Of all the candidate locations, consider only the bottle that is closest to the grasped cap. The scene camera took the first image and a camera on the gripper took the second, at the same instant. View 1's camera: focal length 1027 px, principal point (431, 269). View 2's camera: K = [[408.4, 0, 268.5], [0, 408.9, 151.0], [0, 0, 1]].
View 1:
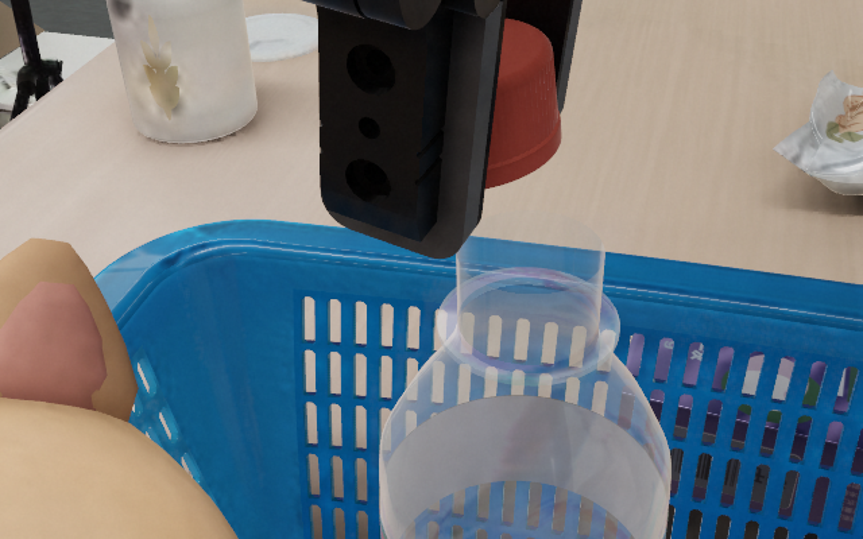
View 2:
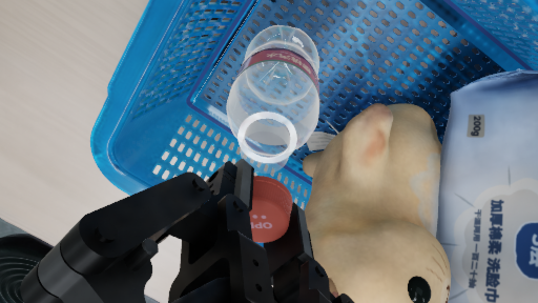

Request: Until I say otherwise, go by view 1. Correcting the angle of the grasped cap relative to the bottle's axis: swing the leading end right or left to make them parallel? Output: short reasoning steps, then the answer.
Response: Leading end at (465, 144)
10 mm back along its center line: (457, 83)
If it were straight, that would be at (464, 83)
The difference has a component of 7.4 px left
At about 6.89 px/mm, that's 7.4 / 6.89 = 1.1 mm
Its rear end leans asin(1.1 / 10) = 6° that way, so its leading end points right
So: left
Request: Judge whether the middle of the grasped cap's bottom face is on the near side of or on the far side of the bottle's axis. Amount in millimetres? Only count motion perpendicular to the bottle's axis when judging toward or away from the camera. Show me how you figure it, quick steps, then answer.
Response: View 1: leading end at (465, 144), bottle at (527, 318)
View 2: leading end at (262, 199), bottle at (267, 139)
Let g be the gap along the axis, d the offset away from view 1's camera, and s the offset to the right in view 1
s ≈ -10.5 mm
In view 1 it looks 25.9 mm out along the axis: 0.79 g + 0.62 d + 0.02 s = 25.9
In view 2 it looks 3.1 mm across the axis (right is positive): -0.97 d + 0.23 s = 3.1
Solving: g = 37.5 mm, d = -5.7 mm
So: 5.7 mm to the near side
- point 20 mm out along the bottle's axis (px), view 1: (531, 223)
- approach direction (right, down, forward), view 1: [0.03, 0.81, 0.58]
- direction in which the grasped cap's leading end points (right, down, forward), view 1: [0.13, 0.82, 0.56]
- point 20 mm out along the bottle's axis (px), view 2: (263, 158)
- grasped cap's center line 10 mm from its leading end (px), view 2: (258, 214)
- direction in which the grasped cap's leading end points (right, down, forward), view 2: [0.14, -0.58, 0.80]
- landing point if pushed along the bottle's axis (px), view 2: (269, 158)
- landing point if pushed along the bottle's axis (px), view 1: (467, 338)
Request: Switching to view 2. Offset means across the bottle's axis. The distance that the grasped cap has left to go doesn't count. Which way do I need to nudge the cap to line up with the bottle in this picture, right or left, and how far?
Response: Left, 2.9 mm
